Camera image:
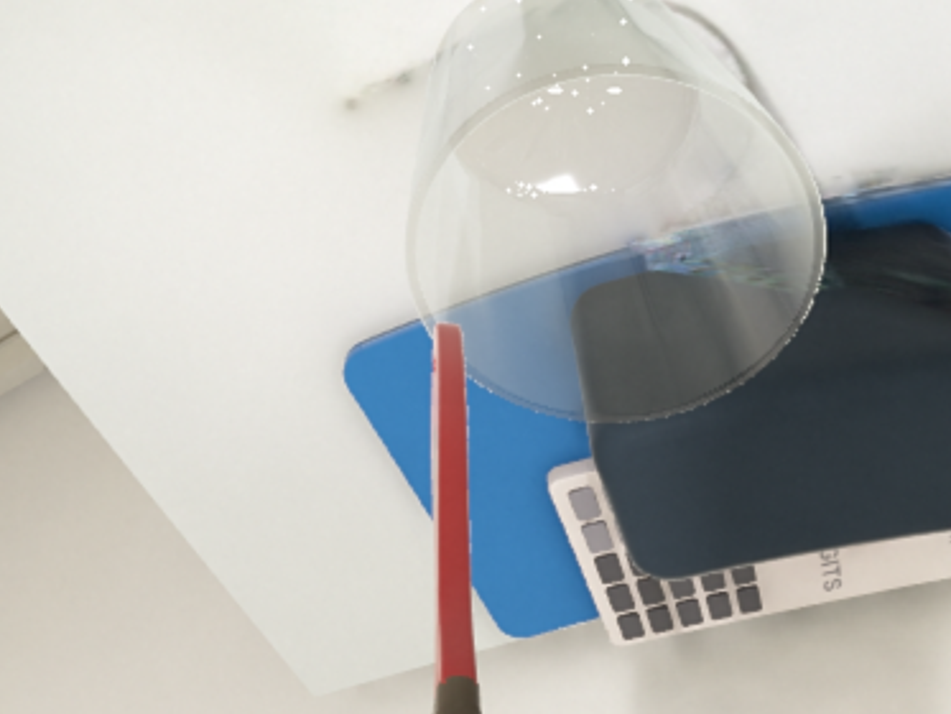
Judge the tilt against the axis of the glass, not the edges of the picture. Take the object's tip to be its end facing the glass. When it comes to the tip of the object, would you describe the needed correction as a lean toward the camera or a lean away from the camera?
Away
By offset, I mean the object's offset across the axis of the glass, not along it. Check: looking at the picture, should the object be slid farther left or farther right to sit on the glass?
Farther right
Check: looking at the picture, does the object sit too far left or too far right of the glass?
Too far left
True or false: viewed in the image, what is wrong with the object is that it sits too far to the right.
False
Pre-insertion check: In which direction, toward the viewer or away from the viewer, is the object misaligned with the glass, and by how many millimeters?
Away from the viewer, 10.9 mm
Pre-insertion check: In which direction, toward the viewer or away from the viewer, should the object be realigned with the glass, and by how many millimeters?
Toward the viewer, 10.9 mm
